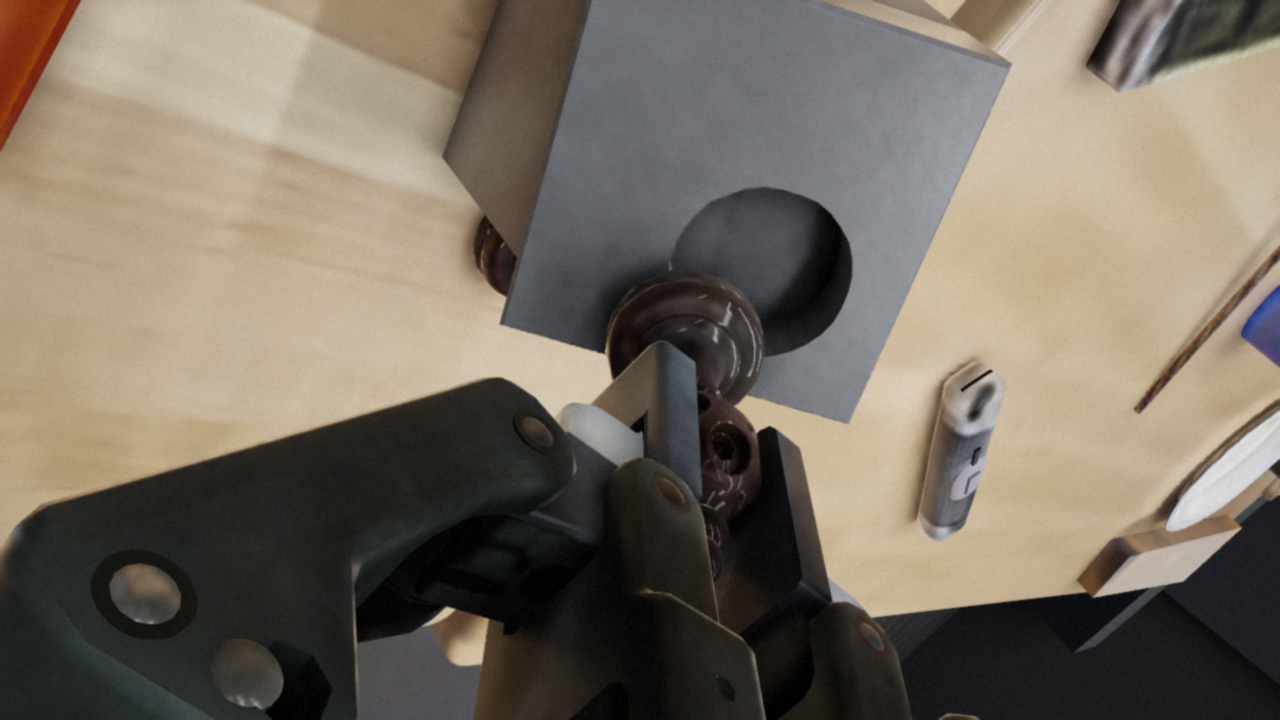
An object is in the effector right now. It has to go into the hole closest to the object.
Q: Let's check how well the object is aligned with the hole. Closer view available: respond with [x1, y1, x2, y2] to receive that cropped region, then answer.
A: [450, 130, 960, 640]
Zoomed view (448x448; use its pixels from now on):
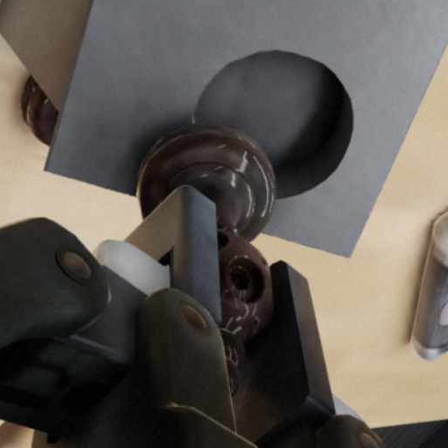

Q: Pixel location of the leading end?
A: (205, 182)

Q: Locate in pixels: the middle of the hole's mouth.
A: (272, 128)

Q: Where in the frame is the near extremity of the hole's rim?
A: (265, 49)

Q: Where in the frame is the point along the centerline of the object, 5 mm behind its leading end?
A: (206, 193)

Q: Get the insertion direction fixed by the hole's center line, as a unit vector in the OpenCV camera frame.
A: [0.03, -0.44, 0.90]

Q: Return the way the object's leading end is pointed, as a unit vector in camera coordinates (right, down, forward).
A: [0.03, -0.46, 0.89]

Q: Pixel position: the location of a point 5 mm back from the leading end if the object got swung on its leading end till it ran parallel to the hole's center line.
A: (206, 193)

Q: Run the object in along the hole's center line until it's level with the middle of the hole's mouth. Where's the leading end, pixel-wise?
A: (205, 177)

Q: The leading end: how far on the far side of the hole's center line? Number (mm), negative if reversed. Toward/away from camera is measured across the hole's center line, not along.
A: 9.6

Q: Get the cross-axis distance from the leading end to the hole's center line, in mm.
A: 17.6 mm
